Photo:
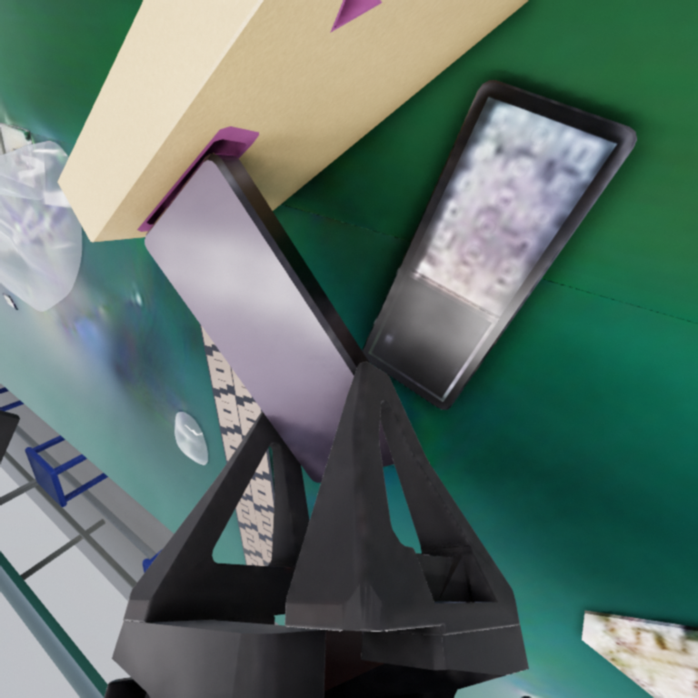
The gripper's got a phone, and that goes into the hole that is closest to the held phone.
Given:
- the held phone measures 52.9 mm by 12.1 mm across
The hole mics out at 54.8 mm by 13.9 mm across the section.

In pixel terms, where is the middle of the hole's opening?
(192, 187)

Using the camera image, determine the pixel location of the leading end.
(182, 198)

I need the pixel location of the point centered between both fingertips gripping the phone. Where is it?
(321, 391)

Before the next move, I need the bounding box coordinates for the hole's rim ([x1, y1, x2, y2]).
[147, 139, 246, 223]

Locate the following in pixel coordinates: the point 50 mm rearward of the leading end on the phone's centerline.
(261, 314)

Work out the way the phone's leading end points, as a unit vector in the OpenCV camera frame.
[-0.54, -0.83, -0.15]

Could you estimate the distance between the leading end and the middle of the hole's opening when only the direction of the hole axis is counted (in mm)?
4 mm

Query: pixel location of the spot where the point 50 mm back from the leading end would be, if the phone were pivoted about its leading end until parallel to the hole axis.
(246, 322)

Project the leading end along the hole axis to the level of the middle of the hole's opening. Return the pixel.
(177, 188)

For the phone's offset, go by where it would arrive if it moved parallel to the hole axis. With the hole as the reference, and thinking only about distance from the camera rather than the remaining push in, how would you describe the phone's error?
Closer to the camera than the target

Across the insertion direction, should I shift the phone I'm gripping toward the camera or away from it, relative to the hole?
I should shift it away from the camera.

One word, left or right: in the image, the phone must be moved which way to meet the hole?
right

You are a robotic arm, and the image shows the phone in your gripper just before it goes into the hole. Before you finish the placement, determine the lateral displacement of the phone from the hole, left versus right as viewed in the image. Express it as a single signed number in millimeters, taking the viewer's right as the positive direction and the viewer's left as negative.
-5 mm

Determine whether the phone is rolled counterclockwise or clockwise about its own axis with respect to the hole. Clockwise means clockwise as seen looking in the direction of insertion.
clockwise

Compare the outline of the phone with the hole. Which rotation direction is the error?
Clockwise

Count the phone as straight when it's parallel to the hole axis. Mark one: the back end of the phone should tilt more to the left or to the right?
left
